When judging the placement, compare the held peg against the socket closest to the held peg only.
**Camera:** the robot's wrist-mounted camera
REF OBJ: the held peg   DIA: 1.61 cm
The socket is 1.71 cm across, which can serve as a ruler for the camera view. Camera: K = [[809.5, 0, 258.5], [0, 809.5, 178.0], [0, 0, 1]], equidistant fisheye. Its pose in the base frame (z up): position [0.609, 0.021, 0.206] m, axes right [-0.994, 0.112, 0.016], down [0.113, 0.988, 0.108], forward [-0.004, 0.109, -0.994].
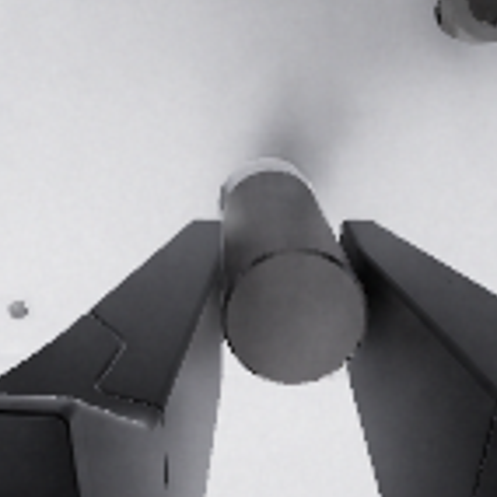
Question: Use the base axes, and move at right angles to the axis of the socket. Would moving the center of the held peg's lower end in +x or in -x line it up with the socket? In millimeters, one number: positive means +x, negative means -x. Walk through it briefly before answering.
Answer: Move right ≈ -0.5 mm, along [-0.99, 0.11, 0.00]
Move down in the image ≈ -0.4 mm, along [0.11, 0.99, 0.00]
x: -0.5 × -0.99 + -0.4 × 0.11 = 0.5 mm
So: 0.5
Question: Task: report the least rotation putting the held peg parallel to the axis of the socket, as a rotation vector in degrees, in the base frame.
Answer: [4, 1, 0]
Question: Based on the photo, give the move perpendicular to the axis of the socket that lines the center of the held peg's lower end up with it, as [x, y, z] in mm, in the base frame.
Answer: [0.4, -0.5, 0.0]
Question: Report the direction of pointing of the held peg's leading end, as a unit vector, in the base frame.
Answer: [0.02, -0.08, -1.00]
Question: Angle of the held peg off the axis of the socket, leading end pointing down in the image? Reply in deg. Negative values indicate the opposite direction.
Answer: -4
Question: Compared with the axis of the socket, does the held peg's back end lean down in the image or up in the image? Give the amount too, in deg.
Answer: Down, 4°
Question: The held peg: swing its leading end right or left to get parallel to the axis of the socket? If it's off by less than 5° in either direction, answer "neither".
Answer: neither
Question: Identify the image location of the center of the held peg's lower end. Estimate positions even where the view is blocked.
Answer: (271, 216)
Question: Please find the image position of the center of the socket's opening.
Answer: (266, 205)
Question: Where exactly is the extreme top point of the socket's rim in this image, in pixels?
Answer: (266, 157)
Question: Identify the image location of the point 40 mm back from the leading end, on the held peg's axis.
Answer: (289, 293)
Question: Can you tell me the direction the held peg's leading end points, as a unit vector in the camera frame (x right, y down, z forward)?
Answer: [-0.04, -0.18, 0.98]
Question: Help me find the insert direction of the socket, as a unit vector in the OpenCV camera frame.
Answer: [-0.02, -0.11, 0.99]
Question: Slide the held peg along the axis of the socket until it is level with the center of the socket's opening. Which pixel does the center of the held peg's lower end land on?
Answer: (269, 208)
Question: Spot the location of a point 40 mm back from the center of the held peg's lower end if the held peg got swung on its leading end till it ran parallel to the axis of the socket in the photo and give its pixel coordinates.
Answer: (281, 269)
